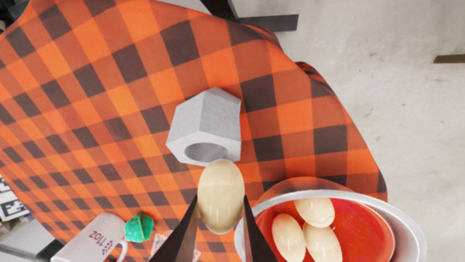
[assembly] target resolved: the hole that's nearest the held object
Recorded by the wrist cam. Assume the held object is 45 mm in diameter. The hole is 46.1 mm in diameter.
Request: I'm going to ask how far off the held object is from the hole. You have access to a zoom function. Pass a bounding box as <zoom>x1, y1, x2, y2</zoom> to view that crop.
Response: <zoom>180, 122, 320, 262</zoom>
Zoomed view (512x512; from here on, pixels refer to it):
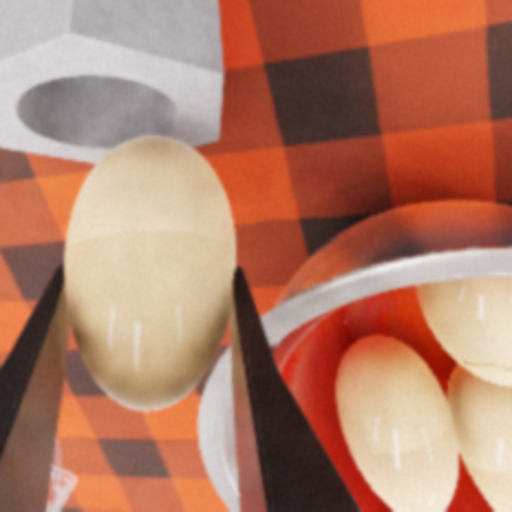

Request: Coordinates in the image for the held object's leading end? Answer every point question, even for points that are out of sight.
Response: [153, 141]

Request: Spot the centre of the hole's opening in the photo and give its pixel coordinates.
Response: [98, 116]

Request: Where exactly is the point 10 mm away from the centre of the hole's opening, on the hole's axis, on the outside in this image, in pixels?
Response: [96, 149]

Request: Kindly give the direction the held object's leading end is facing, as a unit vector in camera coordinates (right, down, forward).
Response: [-0.03, -0.82, 0.57]

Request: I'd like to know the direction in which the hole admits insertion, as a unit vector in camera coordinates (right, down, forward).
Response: [-0.03, -0.81, 0.58]

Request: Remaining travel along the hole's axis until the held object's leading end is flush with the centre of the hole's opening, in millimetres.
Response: 4 mm

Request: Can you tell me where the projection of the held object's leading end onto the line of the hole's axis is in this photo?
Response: [97, 128]

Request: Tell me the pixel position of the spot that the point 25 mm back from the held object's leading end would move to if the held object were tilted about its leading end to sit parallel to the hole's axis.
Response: [152, 227]

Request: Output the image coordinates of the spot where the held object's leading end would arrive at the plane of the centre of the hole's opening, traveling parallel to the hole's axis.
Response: [153, 129]

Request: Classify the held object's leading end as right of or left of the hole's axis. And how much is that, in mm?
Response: 16 mm right

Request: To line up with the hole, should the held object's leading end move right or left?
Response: left

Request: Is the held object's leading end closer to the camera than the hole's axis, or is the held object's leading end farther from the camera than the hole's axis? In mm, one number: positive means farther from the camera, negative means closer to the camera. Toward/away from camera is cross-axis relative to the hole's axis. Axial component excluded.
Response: 8
